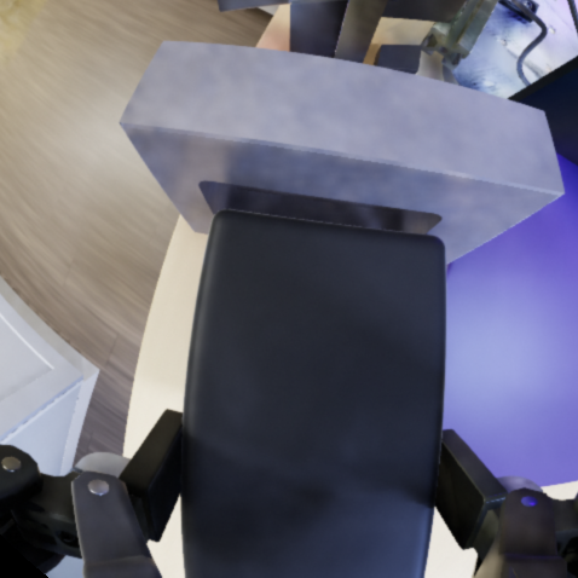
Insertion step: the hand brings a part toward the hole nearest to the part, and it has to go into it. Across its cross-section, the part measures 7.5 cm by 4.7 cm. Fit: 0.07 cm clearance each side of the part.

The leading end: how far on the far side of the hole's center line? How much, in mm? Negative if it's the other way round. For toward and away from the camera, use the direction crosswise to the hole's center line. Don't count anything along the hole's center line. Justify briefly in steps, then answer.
Leading end at (326, 241), hole at (316, 225)
Gap along the axis ≈ 3.6 mm
Pushed straight in, it lands at (327, 232)
Its miss has a component of 5.2 px farther from the camera
Scale that way ≈ 0.92 px/mm
Offset = 5.2 / 0.92 = 5.7 mm
Answer: 5.7
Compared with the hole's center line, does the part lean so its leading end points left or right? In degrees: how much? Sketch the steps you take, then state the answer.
Leading end at (326, 241)
50 mm back along its center line: (314, 381)
If it were straight, that would be at (312, 381)
The difference has a component of 1.1 px right
At about 3.03 px/mm, that's 1.1 / 3.03 = 0.4 mm
Its rear end leans asin(0.4 / 50) = 0° that way
Answer: 0°
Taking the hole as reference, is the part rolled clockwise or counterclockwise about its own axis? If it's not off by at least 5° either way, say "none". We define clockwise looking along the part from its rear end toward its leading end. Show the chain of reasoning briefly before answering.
Across its leading end, its midline runs from (228, 227) to (420, 251)
Matched to the hole, that would run from (228, 227) to (420, 251)
So it's rolled about 0°
Answer: none
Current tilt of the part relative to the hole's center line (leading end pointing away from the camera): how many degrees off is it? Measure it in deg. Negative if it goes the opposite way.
0
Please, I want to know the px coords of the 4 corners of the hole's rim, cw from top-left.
(194, 178), (447, 215), (399, 255), (222, 231)
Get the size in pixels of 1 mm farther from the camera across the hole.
1.0
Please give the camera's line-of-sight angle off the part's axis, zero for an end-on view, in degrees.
73°
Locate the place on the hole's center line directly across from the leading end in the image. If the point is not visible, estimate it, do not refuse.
(315, 235)
